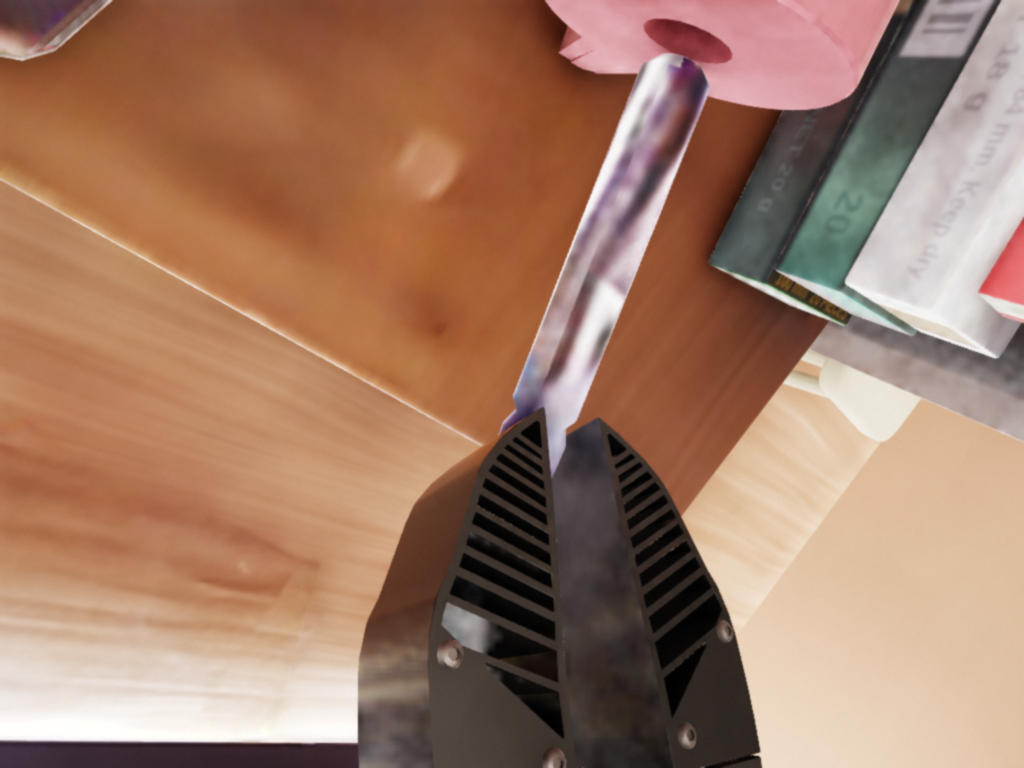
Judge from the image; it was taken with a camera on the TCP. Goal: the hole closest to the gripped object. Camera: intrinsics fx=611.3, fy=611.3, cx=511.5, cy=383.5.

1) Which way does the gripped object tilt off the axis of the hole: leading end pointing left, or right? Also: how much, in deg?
left, 1°

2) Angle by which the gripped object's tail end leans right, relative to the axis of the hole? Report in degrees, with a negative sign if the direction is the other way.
+1

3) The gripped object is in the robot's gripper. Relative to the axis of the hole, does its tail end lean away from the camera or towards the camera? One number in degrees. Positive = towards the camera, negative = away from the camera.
0

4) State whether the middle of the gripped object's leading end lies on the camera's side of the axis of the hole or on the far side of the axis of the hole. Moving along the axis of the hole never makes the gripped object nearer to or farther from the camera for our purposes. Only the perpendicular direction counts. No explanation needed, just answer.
far side

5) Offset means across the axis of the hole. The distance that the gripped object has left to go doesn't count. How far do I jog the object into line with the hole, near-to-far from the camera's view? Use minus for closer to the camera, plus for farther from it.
-5.4 mm
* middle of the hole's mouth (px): (687, 42)
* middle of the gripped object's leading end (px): (681, 63)
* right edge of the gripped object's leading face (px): (710, 73)
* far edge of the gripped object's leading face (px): (677, 71)
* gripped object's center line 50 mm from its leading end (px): (577, 325)
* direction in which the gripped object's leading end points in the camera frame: [0.34, -0.91, -0.25]
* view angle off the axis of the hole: 73°
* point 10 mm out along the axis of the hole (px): (662, 102)
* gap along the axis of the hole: 1.8 mm
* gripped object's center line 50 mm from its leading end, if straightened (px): (572, 322)
